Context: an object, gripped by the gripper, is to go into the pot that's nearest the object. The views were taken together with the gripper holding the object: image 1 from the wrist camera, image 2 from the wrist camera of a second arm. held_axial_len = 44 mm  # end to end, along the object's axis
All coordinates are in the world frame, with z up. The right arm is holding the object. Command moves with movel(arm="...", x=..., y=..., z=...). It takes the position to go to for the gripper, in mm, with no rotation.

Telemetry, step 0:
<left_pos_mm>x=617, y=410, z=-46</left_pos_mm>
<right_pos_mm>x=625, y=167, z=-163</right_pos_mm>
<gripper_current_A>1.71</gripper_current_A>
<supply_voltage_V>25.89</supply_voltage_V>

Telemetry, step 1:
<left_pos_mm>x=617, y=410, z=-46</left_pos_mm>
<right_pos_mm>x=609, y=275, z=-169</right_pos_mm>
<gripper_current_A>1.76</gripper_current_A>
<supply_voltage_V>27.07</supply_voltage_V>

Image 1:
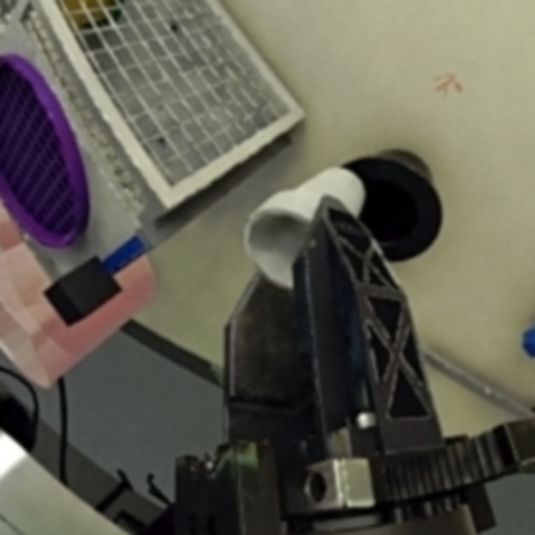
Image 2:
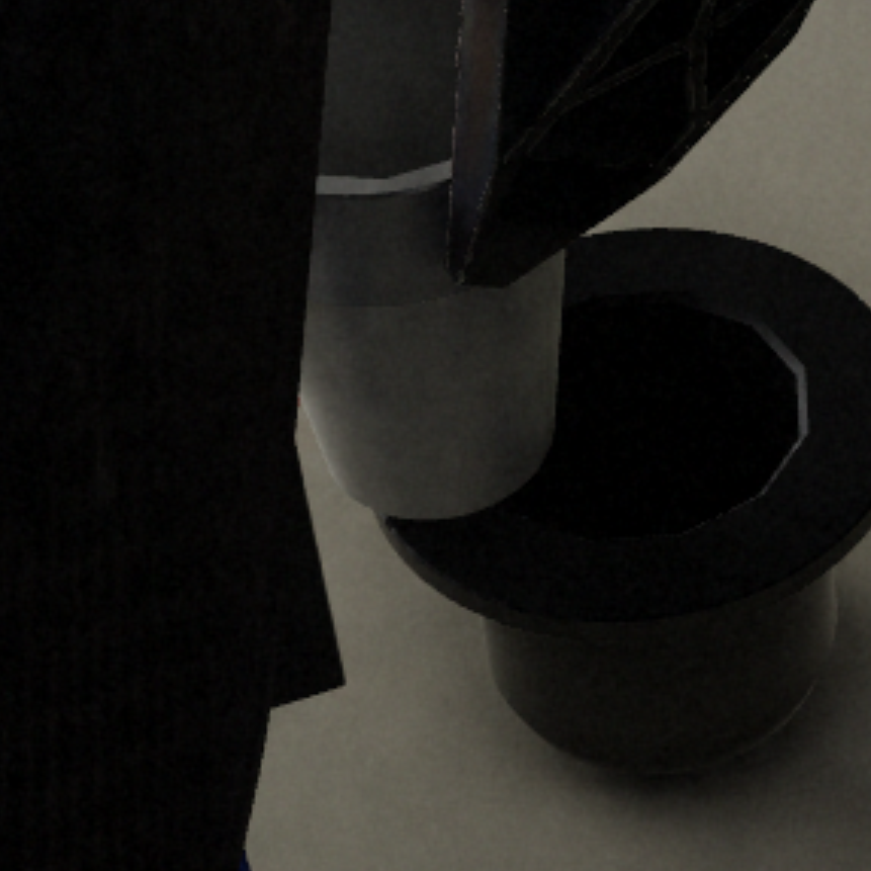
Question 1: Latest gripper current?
1.76 A

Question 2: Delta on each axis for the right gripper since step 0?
x=-16, y=108, z=-6
